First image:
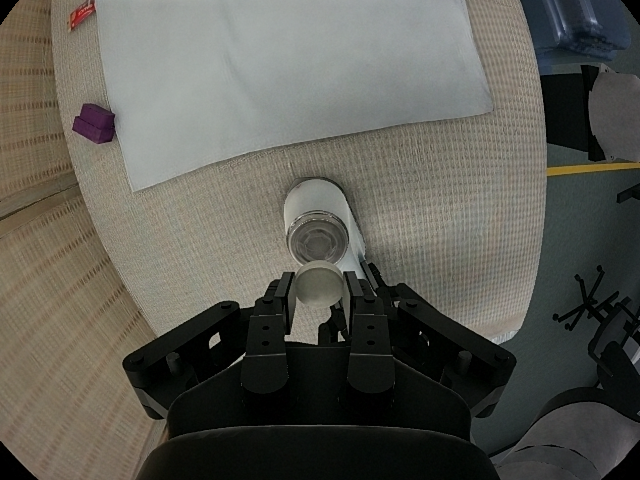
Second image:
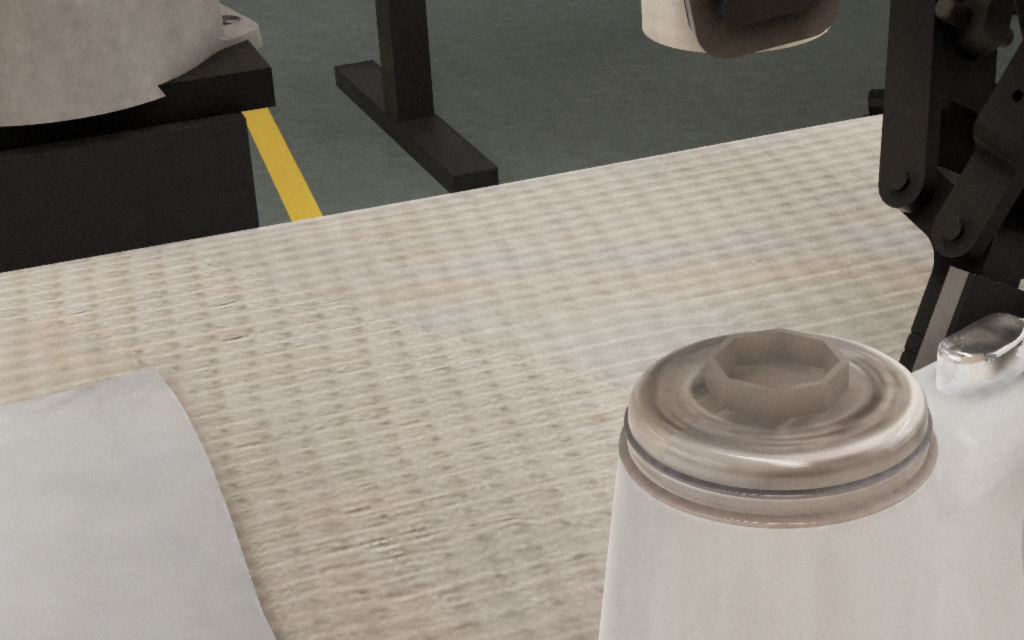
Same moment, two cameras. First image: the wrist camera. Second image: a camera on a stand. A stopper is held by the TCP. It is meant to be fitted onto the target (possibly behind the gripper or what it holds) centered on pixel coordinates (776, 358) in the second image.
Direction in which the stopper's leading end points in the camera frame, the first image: [-0.01, -0.40, 0.92]
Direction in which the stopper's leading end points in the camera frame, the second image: [0.06, 0.89, 0.44]
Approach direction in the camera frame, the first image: [-0.02, -0.41, 0.91]
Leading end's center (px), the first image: (319, 281)
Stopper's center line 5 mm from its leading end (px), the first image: (319, 286)
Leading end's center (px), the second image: (736, 23)
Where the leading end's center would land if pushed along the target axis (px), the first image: (317, 240)
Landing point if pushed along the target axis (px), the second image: (738, 363)
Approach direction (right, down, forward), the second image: [0.06, 0.90, 0.43]
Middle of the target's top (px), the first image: (317, 248)
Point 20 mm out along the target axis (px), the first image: (318, 259)
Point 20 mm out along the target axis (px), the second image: (777, 254)
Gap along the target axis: 61.3 mm
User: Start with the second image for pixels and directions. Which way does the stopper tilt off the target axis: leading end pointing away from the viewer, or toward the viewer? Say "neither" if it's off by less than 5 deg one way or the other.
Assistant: neither
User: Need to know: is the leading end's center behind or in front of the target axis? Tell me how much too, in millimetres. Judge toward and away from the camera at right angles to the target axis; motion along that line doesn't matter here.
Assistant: 1.6 mm in front
